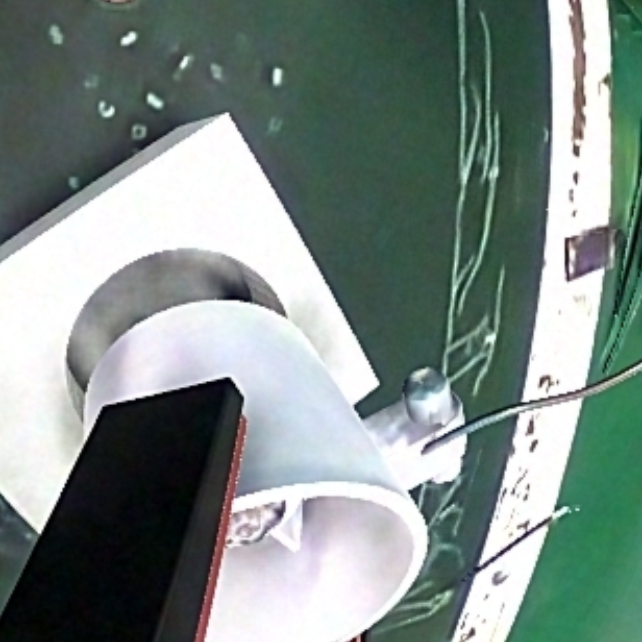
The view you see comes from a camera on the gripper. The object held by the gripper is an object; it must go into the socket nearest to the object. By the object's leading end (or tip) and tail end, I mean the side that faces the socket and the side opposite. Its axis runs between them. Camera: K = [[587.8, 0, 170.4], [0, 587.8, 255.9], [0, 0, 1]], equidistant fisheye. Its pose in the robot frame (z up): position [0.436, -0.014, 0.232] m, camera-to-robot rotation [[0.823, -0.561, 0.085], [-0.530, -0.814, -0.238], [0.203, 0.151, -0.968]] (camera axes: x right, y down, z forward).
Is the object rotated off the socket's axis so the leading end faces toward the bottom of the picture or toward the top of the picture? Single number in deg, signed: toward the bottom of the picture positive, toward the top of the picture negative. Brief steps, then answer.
Leading end at (205, 405)
50 mm back along its center line: (260, 580)
If it were straight, that would be at (287, 525)
The difference has a component of 58.4 px toward the bottom of the picture
At about 4.71 px/mm, that's 58.4 / 4.71 = 12.4 mm
Its tail end leans asin(12.4 / 50) = 14° that way, so its leading end points toward the top of the picture
Final answer: -14

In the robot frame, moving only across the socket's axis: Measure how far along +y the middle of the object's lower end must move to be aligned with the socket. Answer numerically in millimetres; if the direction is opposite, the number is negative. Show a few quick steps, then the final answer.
Move right ≈ -2.8 mm, along [0.84, -0.54, 0.00]
Move toward the bottom of the picture ≈ -6.7 mm, along [-0.54, -0.84, 0.00]
y: -2.8 × -0.54 + -6.7 × -0.84 = 7.1 mm
Final answer: 7.1

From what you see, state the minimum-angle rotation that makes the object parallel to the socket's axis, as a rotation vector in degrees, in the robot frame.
[-10, 11, 0]

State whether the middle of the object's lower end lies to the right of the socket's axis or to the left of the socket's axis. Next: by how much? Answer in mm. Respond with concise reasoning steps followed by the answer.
Leading end at (205, 405), socket at (183, 364)
Gap along the axis ≈ 10.7 mm
Pushed straight in, it lands at (194, 389)
Its miss has a component of 11.2 px right
Scale that way ≈ 3.97 px/mm
Offset = 11.2 / 3.97 = 2.8 mm
Final answer: right, 2.8 mm

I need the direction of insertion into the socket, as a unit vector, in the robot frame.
[0.00, 0.00, -1.00]

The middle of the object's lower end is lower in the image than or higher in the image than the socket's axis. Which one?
lower

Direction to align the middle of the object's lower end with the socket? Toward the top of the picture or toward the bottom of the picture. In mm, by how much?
up, 6.7 mm
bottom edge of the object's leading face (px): (198, 489)
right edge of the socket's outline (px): (292, 355)
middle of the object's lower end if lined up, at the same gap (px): (194, 379)
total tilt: 15°
